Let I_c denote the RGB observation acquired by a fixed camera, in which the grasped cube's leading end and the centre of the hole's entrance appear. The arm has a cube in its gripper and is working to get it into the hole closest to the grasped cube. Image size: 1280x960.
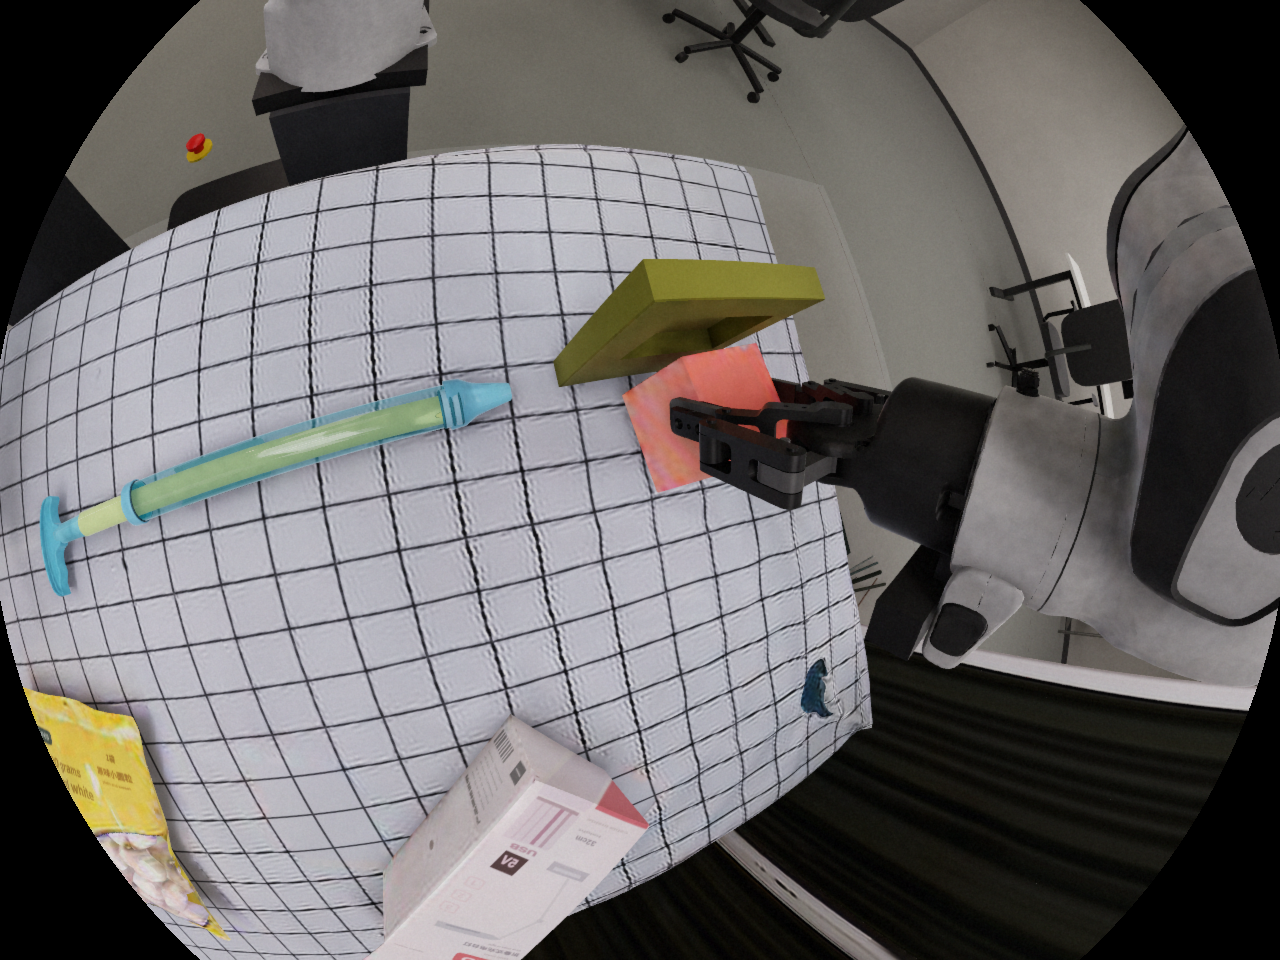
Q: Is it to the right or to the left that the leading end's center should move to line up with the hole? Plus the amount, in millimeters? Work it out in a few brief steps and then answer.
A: Leading end at [689, 367], hole at [696, 336]
Gap along the axis ≈ 13.3 mm
Pushed straight in, it lands at [684, 349]
Its miss has a component of 13.9 px to the left
Scale that way ≈ 1.55 px/mm
Offset = 13.9 / 1.55 = 9.0 mm
Answer: 9.0 mm right
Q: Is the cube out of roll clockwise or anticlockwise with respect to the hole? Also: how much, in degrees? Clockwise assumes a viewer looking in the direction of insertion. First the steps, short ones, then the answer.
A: Across its leading end, its midline runs from [648, 376] to [725, 360]
Matched to the hole, that would run from [644, 379] to [729, 358]
So it's rolled about 8° clockwise
Answer: 8° clockwise
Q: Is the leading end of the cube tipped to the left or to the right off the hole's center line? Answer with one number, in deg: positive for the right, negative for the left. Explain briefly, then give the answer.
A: Leading end at [689, 367]
20 mm back along its center line: [700, 395]
If it were straight, that would be at [697, 396]
The difference has a component of 3.7 px to the right
At about 1.5 px/mm, that's 3.7 / 1.5 = 2.5 mm
Its tail end leans asin(2.5 / 20) = 7° that way, so its leading end points to the left
Answer: -7
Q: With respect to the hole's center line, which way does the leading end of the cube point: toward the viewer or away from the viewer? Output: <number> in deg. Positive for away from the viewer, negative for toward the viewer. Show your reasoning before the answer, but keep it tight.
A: If it were straight, the cube would be seen about 81° from end-on
It's seen about 80° from end-on
Its tail end leans 81 - 80 = 1° toward the viewer, so its leading end points away from the viewer
Answer: +1
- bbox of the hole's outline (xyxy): [619, 315, 777, 359]
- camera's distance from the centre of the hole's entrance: 27.9 cm
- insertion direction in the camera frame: [-0.23, -0.97, -0.06]
